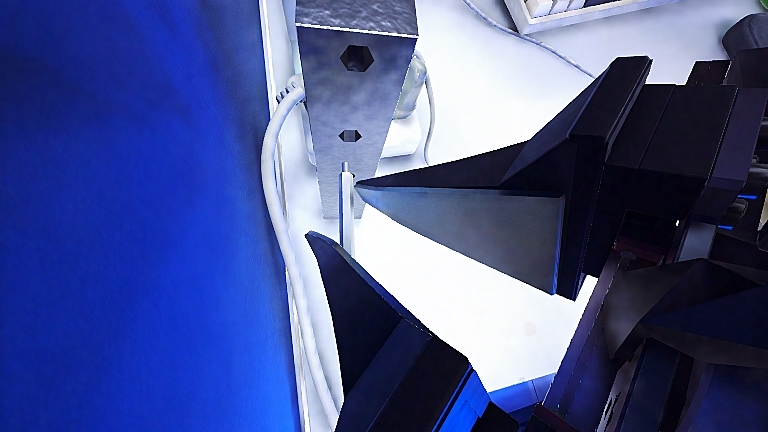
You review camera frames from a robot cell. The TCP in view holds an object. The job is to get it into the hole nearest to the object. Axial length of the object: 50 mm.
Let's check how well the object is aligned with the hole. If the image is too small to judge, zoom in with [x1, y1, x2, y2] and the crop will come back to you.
[260, 90, 410, 240]
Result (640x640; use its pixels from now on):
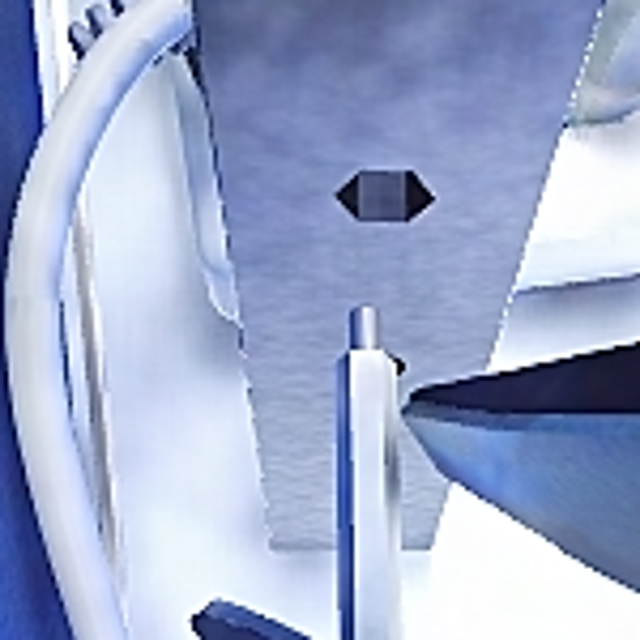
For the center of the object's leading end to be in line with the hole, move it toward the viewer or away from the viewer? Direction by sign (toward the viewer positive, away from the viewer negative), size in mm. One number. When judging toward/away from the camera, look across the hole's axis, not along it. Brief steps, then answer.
Leading end at (364, 312), hole at (385, 197)
Gap along the axis ≈ 11.0 mm
Pushed straight in, it lands at (362, 207)
Its miss has a component of 10.2 px away from the viewer
Scale that way ≈ 5.76 px/mm
Offset = 10.2 / 5.76 = 1.8 mm
Final answer: 1.8
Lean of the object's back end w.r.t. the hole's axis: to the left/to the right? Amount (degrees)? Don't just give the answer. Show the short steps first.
Leading end at (364, 312)
30 mm back along its center line: (371, 627)
If it were straight, that would be at (371, 629)
The difference has a component of 0.3 px to the right
At about 11.78 px/mm, that's 0.3 / 11.78 = 0.0 mm
Its back end leans asin(0.0 / 30) = 0° that way
Final answer: 0°
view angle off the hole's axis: 58°
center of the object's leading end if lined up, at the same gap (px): (387, 303)
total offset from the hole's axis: 2.8 mm
